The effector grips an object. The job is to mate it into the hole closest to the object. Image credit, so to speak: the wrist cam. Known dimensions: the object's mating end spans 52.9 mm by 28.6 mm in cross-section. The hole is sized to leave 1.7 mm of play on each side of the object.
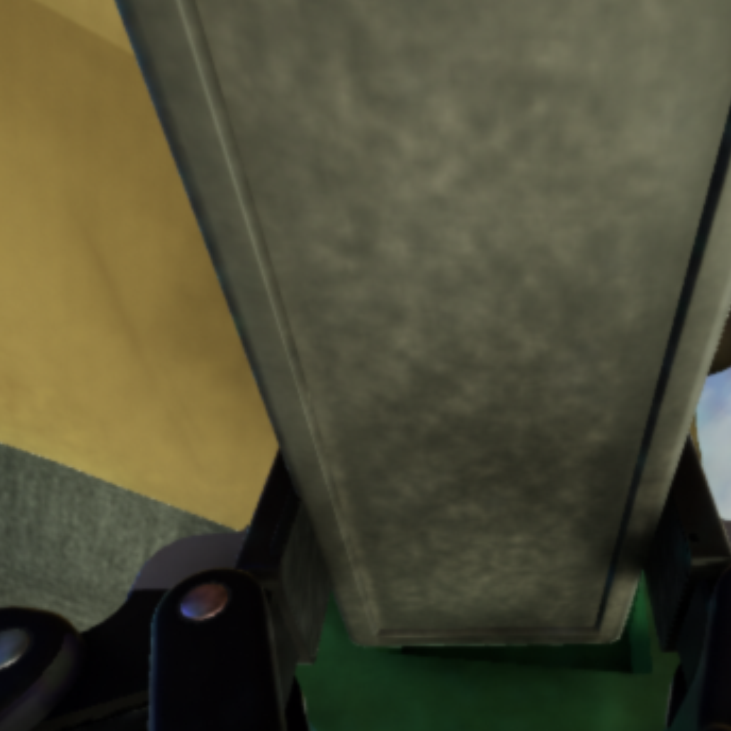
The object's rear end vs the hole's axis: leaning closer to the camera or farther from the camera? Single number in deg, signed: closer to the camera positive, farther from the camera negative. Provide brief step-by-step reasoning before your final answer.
Leading end at (487, 587)
50 mm back along its center line: (485, 408)
If it were straight, that would be at (486, 371)
The difference has a component of 31.1 px closer to the camera
At about 3.11 px/mm, that's 31.1 / 3.11 = 10.0 mm
Its rear end leans asin(10.0 / 50) = 12° that way, so its leading end points farther from the camera
Final answer: 12
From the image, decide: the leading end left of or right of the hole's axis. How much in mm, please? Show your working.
Leading end at (487, 587), hole at (518, 603)
Gap along the axis ≈ 7.2 mm
Pushed straight in, it lands at (487, 610)
Its miss has a component of 31.2 px left
Scale that way ≈ 4.56 px/mm
Offset = 31.2 / 4.56 = 6.8 mm
Final answer: 6.8 mm left
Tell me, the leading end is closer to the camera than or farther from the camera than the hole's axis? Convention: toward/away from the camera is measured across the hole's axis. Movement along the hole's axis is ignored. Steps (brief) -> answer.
Leading end at (487, 587), hole at (518, 603)
Gap along the axis ≈ 7.2 mm
Pushed straight in, it lands at (487, 610)
Its miss has a component of 7.0 px closer to the camera
Scale that way ≈ 3.48 px/mm
Offset = 7.0 / 3.48 = 2.0 mm
Final answer: closer
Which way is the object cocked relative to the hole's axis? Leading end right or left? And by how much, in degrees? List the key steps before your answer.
Leading end at (487, 587)
50 mm back along its center line: (485, 408)
If it were straight, that would be at (486, 371)
The difference has a component of 0.9 px right
At about 6.45 px/mm, that's 0.9 / 6.45 = 0.1 mm
Its rear end leans asin(0.1 / 50) = 0° that way
Final answer: 0°
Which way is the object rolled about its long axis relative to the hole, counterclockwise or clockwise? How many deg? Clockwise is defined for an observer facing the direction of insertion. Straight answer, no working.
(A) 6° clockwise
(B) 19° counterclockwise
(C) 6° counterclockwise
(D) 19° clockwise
C
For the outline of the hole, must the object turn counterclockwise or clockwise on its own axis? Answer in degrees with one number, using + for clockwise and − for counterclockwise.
6
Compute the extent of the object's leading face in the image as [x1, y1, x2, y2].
[354, 533, 616, 650]
